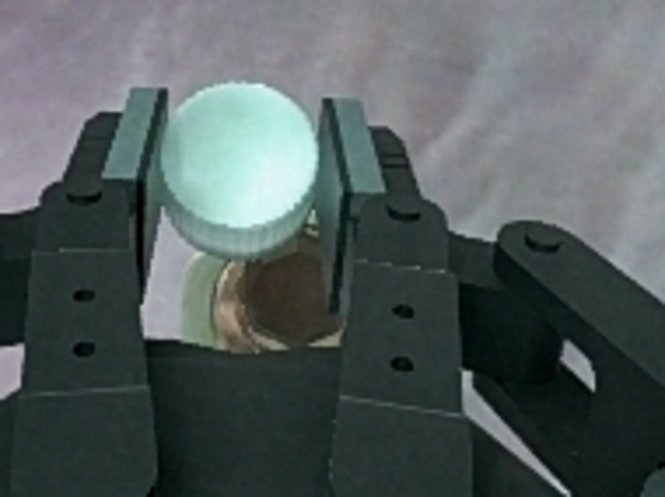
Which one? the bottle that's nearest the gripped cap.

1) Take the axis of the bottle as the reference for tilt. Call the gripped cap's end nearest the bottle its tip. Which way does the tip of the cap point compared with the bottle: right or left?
Left
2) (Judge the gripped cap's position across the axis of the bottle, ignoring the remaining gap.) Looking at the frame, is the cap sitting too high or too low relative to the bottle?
Too high
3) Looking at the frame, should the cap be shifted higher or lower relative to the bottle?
Lower
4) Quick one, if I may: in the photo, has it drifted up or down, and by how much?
Up, 15.2 mm
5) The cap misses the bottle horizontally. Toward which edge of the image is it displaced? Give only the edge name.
left
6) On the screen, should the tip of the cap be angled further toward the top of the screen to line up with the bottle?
Yes
